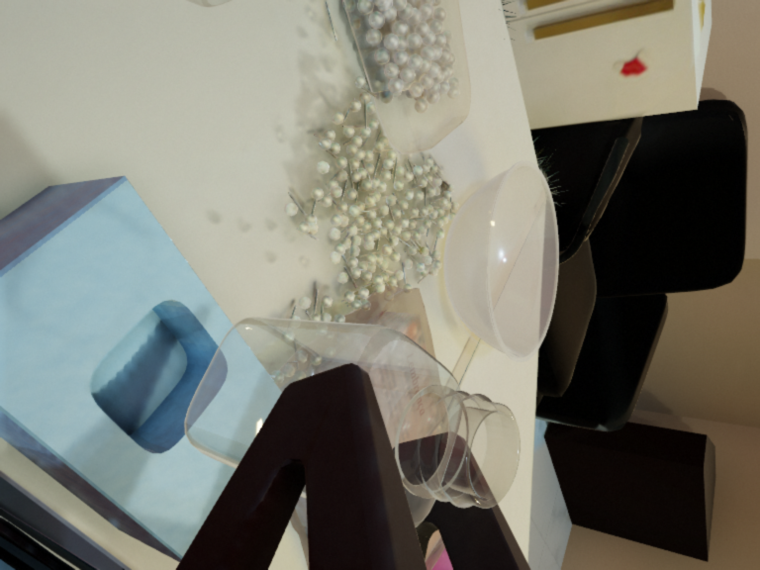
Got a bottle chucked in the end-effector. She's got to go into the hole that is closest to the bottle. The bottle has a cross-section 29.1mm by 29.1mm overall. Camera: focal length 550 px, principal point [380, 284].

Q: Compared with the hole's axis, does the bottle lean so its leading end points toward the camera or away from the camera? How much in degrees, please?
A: Away, 9°

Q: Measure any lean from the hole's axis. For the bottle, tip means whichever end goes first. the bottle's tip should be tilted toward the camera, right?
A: yes

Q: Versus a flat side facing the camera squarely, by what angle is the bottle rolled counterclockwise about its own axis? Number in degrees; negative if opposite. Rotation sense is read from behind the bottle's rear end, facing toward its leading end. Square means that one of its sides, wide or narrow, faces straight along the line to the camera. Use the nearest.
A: -11

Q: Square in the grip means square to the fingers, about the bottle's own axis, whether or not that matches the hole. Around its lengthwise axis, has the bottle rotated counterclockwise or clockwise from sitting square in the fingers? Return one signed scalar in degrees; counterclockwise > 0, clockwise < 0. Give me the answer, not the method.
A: 0

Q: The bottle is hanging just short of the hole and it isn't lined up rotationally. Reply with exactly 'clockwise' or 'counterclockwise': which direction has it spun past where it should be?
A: counterclockwise
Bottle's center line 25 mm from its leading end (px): [332, 415]
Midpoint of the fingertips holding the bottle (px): [381, 410]
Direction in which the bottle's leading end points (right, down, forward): [-0.72, 0.00, 0.69]
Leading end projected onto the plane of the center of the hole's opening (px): [165, 376]
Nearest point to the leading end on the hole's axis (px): [255, 396]
